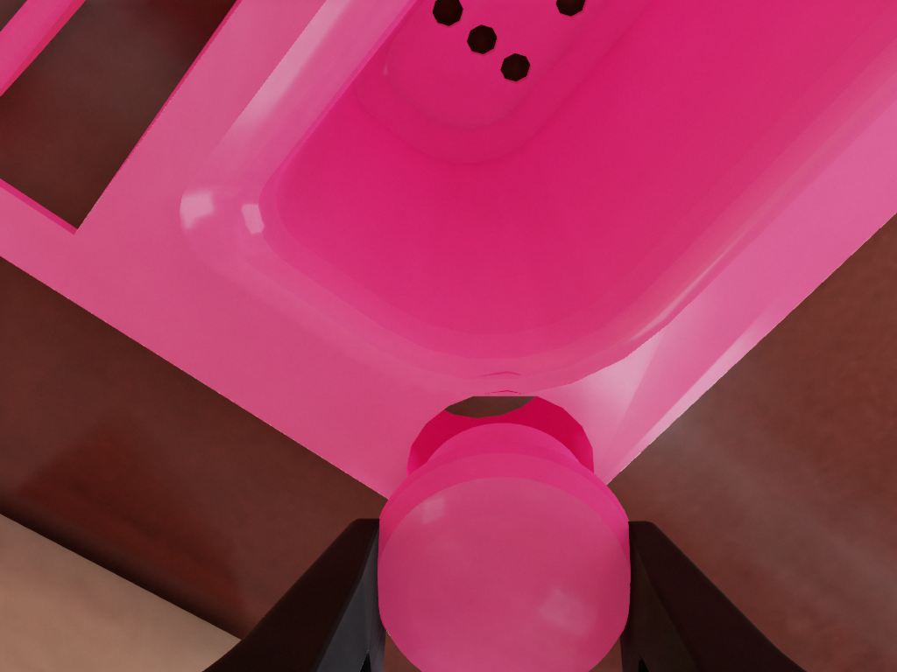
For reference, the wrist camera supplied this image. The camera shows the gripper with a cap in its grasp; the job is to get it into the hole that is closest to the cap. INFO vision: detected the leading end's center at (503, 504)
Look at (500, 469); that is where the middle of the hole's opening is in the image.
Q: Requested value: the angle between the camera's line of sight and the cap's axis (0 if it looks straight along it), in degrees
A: 27
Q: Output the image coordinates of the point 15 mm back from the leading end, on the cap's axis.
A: (503, 567)
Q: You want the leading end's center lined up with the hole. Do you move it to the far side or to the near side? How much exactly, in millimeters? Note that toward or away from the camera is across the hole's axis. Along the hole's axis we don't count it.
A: 1.7 mm to the near side
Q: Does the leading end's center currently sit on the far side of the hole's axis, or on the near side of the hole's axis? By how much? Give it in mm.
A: 1.7 mm to the far side
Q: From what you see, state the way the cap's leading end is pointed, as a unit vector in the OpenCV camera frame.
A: [0.05, -0.31, 0.95]
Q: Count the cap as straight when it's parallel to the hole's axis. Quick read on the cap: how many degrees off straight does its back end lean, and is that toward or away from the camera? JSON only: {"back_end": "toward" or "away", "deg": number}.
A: {"back_end": "toward", "deg": 10}
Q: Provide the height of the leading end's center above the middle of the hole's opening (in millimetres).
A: 5.0
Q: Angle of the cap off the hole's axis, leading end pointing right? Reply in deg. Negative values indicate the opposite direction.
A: 4
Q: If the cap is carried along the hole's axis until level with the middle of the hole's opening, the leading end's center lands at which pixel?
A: (499, 480)
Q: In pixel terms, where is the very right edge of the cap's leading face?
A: (591, 493)
